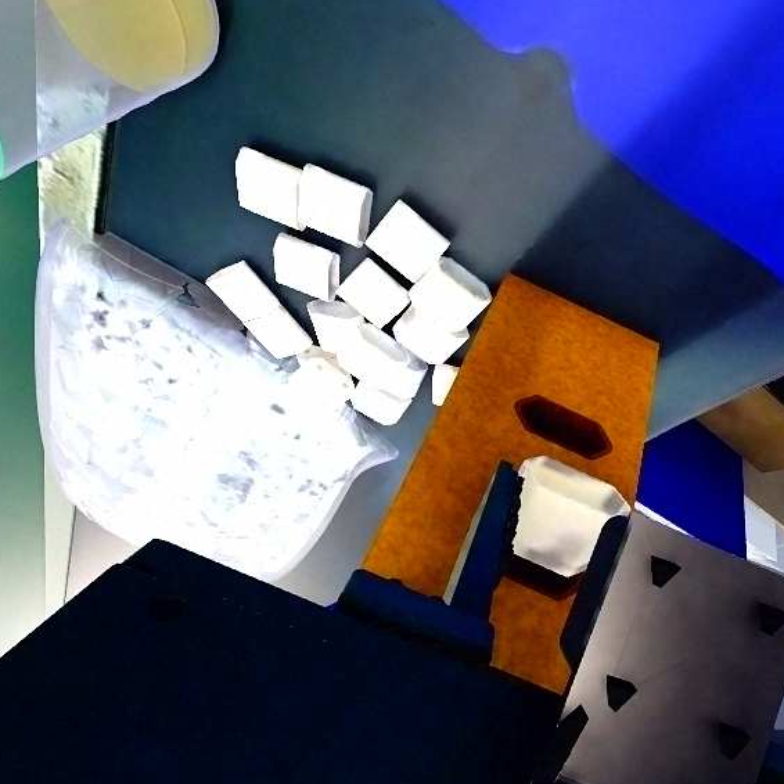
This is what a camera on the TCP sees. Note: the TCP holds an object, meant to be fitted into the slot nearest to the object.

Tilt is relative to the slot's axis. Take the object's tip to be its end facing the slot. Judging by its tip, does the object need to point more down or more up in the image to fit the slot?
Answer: up
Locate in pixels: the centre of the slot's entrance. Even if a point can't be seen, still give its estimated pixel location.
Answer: [526, 556]
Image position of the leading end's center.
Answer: [536, 547]
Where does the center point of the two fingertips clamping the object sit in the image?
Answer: [555, 522]
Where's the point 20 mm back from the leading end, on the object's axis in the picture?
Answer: [561, 509]
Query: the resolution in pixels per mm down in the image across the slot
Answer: 2.9
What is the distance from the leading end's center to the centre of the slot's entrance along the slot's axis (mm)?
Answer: 9.7
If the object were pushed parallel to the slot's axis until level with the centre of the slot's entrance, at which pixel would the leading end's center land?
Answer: [526, 557]
